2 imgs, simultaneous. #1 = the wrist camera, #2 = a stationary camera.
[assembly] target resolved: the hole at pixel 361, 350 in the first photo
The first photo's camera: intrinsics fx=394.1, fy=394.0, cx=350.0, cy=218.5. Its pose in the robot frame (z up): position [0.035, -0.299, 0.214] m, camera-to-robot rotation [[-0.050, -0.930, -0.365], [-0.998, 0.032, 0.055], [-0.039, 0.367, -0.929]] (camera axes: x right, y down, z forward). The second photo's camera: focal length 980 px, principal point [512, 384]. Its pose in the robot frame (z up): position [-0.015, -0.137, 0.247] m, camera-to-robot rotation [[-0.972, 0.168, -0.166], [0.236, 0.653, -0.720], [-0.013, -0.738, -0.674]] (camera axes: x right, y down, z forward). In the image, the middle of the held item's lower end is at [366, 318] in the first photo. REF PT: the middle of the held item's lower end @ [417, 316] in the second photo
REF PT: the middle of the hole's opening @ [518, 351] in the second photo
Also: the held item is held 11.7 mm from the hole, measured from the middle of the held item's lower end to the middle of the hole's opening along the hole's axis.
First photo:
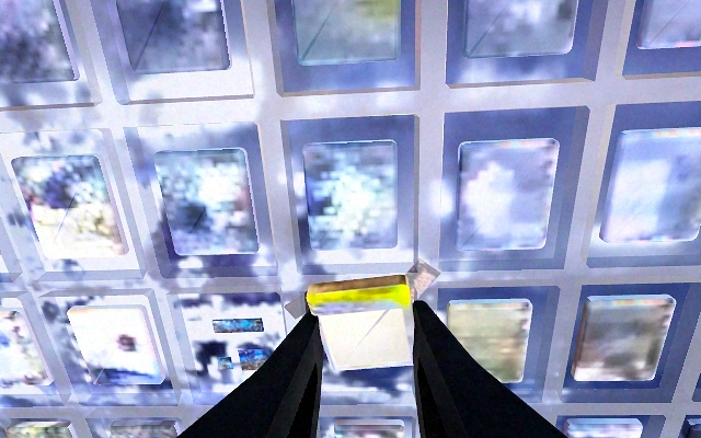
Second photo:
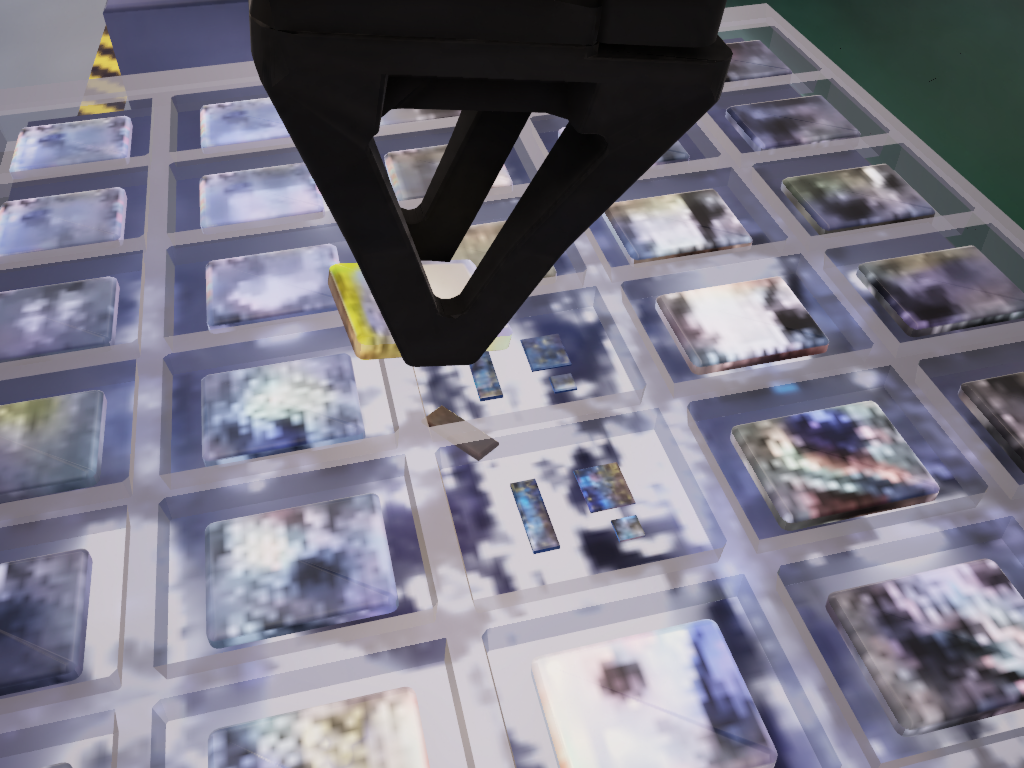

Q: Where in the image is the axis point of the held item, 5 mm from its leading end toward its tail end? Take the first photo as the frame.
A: [366, 333]
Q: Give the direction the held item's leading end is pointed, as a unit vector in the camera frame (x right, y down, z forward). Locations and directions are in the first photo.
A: [0.04, -0.57, 0.82]
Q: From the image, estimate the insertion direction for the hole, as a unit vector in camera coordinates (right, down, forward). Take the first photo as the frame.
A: [0.04, -0.37, 0.93]
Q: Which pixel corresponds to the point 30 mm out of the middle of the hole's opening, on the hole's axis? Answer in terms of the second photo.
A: [517, 234]
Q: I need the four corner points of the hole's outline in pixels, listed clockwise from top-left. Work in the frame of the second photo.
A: [399, 316], [596, 285], [648, 388], [427, 427]
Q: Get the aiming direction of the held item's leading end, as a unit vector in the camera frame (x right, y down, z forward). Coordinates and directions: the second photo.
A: [-0.22, 0.75, 0.63]
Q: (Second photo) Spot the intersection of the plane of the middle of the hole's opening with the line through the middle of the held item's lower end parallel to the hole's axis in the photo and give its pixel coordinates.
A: [421, 359]
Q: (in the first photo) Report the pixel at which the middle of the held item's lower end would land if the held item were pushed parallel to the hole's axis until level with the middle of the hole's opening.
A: [366, 296]
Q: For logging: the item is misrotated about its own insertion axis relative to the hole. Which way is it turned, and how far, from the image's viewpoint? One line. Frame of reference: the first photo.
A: counterclockwise 7 degrees
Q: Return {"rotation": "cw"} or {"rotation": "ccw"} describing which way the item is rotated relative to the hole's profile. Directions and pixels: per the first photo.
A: {"rotation": "ccw"}
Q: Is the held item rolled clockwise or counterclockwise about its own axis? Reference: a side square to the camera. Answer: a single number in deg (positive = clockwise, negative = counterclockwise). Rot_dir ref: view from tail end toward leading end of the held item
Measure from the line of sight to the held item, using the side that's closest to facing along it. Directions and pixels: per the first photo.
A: -10
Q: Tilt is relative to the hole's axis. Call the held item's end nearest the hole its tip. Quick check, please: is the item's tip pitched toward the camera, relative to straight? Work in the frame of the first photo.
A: Yes
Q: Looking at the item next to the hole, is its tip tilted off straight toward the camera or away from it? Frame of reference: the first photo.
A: Its tip is tilted off toward the camera.
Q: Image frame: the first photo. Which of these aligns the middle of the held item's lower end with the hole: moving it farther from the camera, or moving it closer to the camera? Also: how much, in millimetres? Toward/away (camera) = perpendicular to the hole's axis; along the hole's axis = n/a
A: farther, 21.1 mm
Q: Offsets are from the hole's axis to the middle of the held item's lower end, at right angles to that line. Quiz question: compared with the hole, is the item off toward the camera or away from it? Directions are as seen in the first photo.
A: Toward it
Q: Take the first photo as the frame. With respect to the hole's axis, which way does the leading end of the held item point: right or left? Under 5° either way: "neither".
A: neither
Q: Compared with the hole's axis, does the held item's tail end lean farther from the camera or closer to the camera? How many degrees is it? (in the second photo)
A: farther, 1°
